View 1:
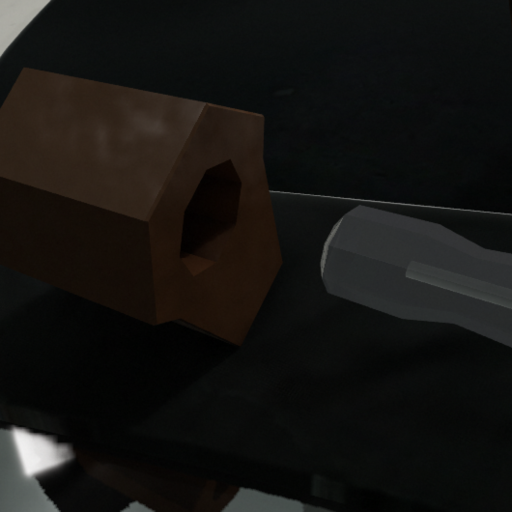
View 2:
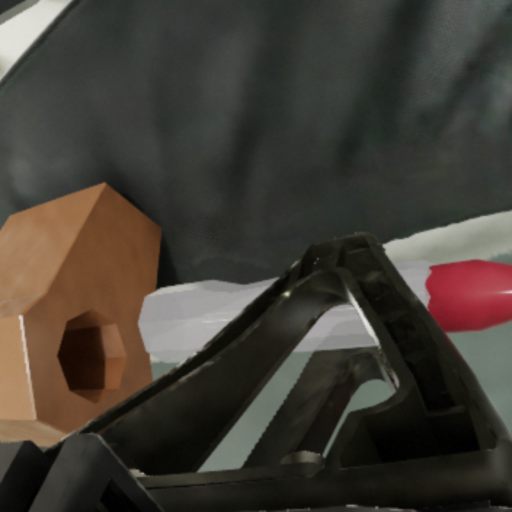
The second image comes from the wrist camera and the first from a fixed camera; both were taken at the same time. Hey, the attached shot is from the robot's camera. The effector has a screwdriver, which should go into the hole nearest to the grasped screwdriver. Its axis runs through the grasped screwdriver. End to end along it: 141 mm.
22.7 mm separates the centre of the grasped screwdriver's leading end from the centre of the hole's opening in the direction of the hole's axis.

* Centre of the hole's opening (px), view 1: [211, 218]
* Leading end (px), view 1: [333, 246]
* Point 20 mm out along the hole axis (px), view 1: [307, 246]
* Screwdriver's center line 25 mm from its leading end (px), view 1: [475, 288]
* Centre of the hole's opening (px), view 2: [93, 356]
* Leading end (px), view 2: [156, 325]
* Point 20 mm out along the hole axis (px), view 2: [152, 351]
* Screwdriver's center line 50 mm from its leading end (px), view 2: [363, 306]
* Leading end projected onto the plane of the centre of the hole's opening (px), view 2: [89, 333]
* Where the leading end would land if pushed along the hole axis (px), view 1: [225, 215]
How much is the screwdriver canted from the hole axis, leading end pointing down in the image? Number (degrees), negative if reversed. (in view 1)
-0.6
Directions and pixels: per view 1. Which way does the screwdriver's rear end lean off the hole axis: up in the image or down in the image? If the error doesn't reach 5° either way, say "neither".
neither
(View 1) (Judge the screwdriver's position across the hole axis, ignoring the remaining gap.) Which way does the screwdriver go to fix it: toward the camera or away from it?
Toward the camera, 5.5 mm.
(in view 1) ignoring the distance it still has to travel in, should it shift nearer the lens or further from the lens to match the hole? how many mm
nearer the lens, 5.5 mm
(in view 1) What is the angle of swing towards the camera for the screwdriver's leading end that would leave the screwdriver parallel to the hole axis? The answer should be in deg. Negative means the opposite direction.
1.2
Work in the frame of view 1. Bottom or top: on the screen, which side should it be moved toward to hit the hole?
bottom
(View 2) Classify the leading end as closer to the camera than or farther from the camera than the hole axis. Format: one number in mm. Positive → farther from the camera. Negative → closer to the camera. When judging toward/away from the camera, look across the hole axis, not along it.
-0.8
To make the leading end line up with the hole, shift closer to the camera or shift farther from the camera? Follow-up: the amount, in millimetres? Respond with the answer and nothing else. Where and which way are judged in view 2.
Farther, 0.8 mm
